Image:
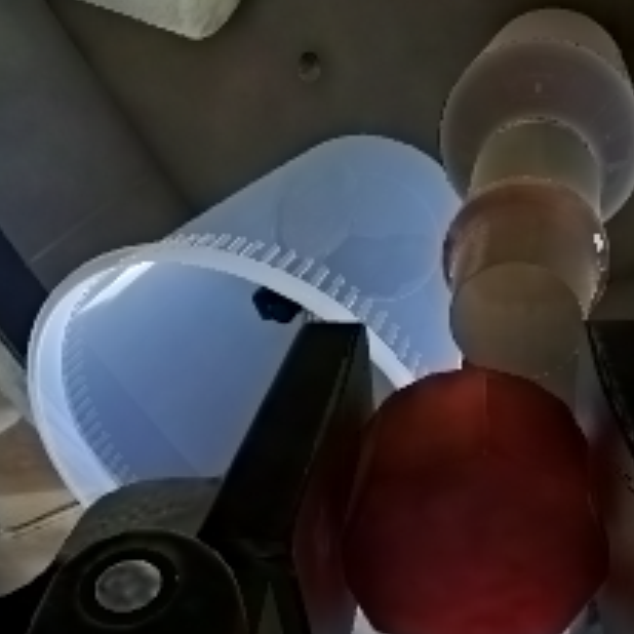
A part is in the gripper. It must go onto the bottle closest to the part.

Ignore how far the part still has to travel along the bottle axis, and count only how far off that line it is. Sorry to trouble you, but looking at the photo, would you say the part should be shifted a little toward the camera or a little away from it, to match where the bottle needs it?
toward

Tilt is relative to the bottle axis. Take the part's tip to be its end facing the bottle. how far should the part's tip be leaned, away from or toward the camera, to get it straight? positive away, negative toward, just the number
-6°

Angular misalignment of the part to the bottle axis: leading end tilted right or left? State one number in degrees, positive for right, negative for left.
-7

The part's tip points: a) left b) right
a

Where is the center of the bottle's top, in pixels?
[516, 324]

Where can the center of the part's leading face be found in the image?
[472, 473]

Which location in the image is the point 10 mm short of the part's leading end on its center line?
[473, 536]

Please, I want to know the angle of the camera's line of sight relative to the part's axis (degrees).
36 deg

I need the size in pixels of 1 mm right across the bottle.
7.6

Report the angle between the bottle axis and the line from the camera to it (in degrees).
30 deg

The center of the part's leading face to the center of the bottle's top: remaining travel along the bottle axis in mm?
28 mm

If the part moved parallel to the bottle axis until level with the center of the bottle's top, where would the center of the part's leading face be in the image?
[499, 333]

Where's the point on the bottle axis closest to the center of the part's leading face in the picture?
[493, 462]
